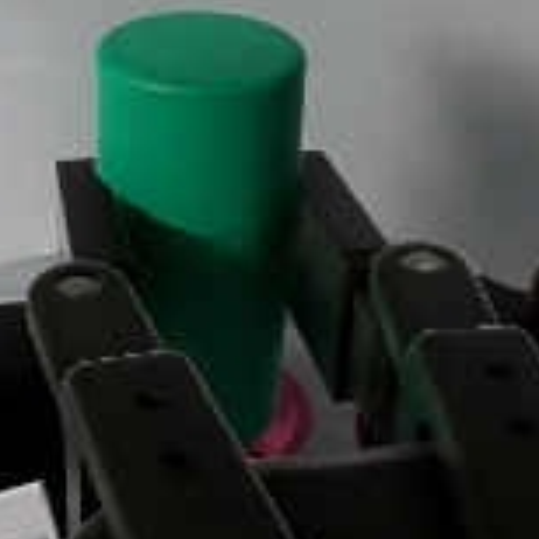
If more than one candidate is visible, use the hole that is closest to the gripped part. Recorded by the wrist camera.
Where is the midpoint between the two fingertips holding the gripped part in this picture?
(188, 220)
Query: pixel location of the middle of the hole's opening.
(202, 415)
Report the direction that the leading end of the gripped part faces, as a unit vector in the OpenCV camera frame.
[0.02, 0.88, 0.48]
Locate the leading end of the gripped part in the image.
(188, 403)
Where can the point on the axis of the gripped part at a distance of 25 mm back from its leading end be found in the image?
(194, 273)
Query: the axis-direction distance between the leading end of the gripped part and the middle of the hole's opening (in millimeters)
3
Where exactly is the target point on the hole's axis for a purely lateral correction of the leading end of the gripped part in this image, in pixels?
(201, 403)
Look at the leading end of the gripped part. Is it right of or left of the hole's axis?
left
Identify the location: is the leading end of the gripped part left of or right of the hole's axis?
left
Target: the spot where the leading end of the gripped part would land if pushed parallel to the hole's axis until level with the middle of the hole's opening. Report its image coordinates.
(188, 416)
